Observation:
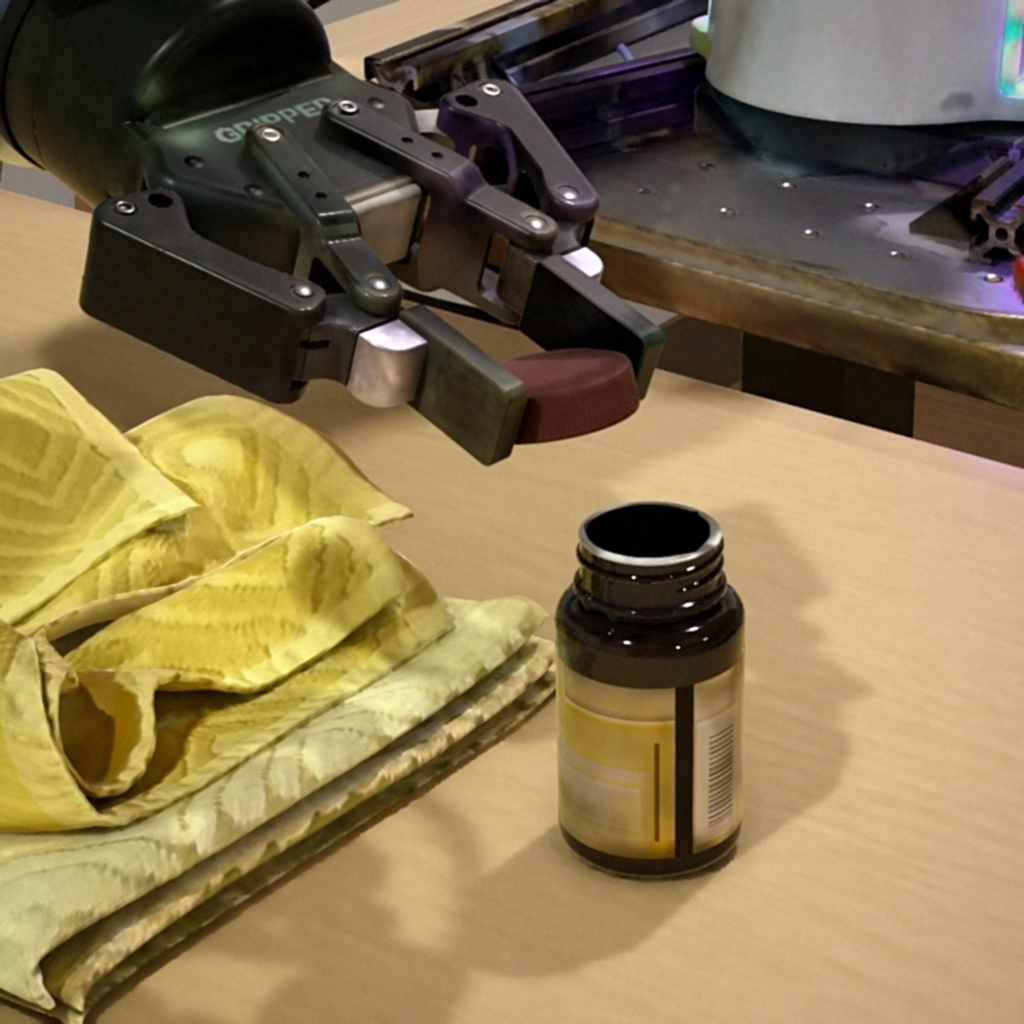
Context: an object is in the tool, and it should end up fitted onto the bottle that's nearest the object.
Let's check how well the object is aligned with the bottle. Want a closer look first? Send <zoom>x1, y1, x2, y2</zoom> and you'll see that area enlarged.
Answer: <zoom>330, 180, 850, 700</zoom>
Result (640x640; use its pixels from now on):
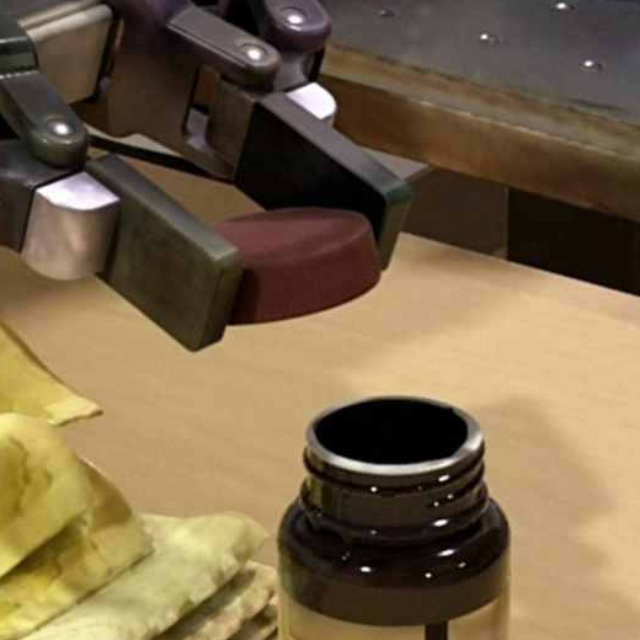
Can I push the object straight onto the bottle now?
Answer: No. Tilt the object's back end 8° right and 7° toward the camera, pivoting on its bottom. Shift the object 23.0 mm right and 10.0 mm away from the camera. Then slide it straight on.
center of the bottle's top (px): (393, 431)
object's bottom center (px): (273, 291)
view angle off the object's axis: 74°
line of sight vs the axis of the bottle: 64°
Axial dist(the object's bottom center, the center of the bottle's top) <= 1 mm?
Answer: no
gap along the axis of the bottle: 34.9 mm
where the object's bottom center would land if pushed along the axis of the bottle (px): (276, 455)
